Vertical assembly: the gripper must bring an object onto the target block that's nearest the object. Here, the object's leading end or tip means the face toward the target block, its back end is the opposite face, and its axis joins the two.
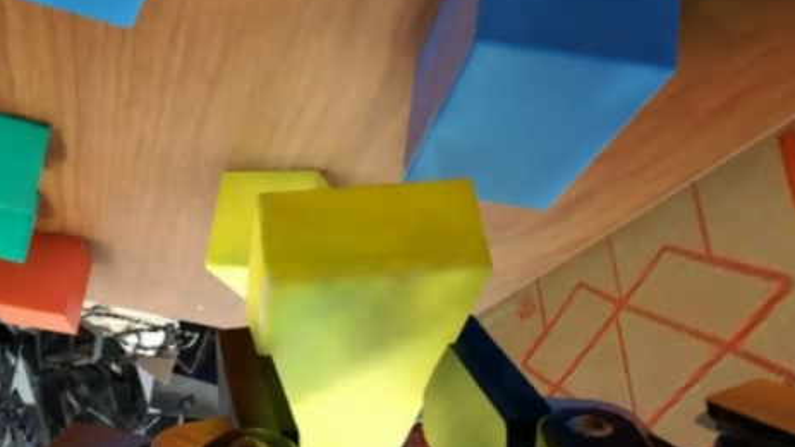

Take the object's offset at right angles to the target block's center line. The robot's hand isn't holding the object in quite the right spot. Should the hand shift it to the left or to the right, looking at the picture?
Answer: It should shift it to the right.
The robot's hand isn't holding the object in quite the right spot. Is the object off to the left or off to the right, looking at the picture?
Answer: It's off to the left.
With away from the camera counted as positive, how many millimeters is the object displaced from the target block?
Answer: 5 mm
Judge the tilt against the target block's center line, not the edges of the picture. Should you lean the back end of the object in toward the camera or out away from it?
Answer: away
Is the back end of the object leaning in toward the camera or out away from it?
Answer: toward
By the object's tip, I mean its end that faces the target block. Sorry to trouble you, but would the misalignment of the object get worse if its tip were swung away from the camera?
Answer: Yes
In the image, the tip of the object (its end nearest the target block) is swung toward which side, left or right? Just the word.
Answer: left
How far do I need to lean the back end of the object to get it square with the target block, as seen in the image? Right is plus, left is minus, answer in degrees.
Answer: -16.5°
